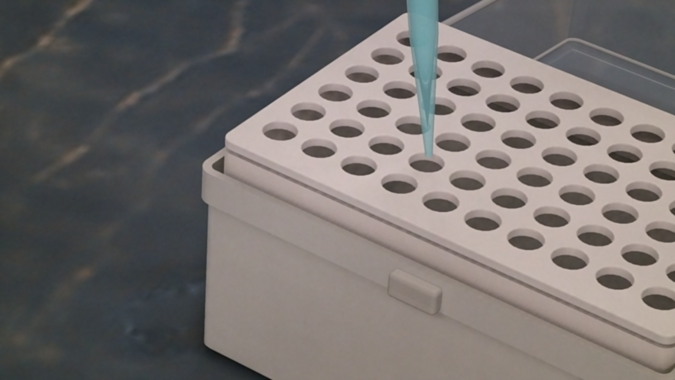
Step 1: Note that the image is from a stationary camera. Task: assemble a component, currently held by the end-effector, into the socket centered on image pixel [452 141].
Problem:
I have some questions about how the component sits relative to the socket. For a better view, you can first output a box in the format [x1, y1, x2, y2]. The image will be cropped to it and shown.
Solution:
[320, 0, 520, 200]
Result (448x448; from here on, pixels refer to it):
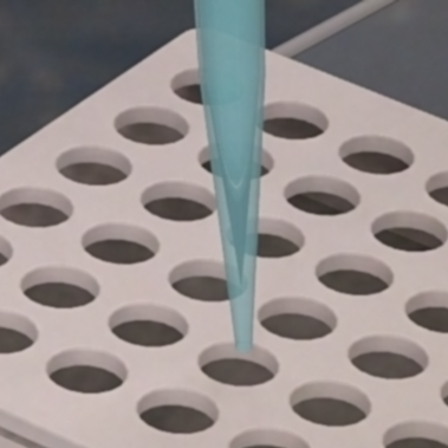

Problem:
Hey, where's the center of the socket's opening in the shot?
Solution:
[297, 317]

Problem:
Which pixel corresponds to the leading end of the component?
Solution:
[243, 347]

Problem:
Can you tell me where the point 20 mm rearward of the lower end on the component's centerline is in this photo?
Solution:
[235, 174]

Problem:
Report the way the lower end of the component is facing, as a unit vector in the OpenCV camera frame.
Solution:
[0.06, 0.81, 0.59]

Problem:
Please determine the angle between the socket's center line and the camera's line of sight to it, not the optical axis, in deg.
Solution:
57

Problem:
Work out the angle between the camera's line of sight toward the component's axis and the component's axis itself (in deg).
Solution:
55

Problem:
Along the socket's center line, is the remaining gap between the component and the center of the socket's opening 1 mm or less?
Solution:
yes

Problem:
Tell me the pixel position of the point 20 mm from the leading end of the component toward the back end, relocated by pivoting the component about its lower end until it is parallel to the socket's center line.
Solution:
[262, 171]

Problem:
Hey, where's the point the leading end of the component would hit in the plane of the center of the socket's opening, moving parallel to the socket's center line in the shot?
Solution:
[243, 349]

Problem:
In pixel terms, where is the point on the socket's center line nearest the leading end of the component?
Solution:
[297, 315]

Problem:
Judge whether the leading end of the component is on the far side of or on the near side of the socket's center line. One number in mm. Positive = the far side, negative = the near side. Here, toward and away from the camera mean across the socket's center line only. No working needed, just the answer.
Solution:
-6.8

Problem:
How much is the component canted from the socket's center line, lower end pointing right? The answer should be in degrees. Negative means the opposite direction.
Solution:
+7

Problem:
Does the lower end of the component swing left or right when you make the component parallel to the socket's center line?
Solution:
left

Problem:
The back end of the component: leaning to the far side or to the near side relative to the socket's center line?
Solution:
near side

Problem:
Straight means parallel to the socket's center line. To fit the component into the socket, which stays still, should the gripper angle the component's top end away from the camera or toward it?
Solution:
Angle the top end 3 degrees away from the camera.
